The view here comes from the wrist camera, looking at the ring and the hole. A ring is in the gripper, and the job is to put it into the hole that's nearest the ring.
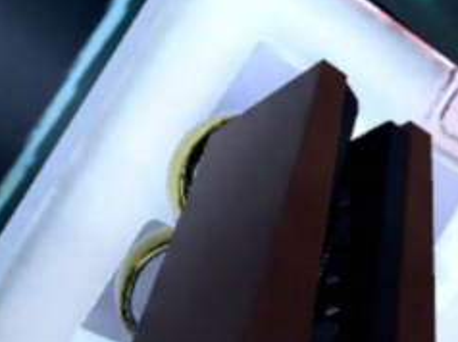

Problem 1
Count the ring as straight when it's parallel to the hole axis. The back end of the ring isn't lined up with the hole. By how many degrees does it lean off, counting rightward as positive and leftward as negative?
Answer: +8°

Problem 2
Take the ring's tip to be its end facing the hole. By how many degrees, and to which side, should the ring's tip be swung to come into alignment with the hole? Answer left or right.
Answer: 8 degrees, right

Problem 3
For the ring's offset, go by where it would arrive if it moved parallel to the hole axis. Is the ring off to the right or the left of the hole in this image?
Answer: The left

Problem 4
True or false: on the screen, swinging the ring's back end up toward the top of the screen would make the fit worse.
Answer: True

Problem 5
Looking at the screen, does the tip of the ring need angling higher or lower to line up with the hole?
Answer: Higher

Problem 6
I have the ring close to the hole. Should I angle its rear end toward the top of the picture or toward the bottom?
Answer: Bottom

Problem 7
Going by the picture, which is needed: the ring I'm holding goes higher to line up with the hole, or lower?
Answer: higher
